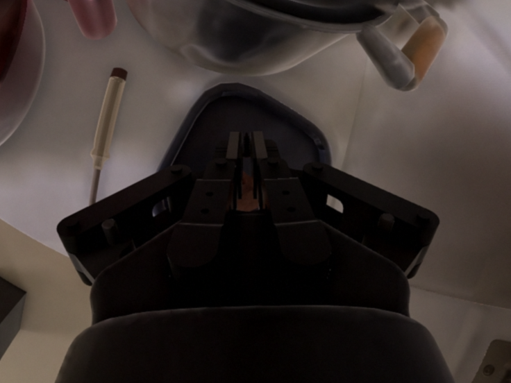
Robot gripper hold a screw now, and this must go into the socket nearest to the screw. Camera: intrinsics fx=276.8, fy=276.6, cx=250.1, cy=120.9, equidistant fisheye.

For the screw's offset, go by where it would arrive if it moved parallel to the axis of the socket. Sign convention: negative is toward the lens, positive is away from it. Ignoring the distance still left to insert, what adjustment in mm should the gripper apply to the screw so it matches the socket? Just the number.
-2.7
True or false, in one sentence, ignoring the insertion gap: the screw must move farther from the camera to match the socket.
False, it must not move farther from the camera.
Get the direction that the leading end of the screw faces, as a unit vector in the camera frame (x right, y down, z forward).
[0.01, 0.99, 0.15]
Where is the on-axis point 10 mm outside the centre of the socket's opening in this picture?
(241, 167)
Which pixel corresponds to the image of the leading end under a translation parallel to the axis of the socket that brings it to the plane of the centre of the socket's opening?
(246, 178)
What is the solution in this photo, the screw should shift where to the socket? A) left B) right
A
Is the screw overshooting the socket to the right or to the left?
right
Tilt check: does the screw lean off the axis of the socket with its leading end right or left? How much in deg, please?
Right, 1°
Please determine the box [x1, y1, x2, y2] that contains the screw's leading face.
[241, 155, 252, 158]
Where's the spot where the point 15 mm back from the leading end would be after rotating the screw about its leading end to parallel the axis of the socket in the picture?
(246, 133)
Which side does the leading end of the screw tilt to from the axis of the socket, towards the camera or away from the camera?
Towards
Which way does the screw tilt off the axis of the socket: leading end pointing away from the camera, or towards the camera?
Towards
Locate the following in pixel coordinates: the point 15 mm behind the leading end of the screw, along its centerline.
(246, 131)
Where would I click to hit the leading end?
(246, 156)
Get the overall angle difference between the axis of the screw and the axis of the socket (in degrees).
15°
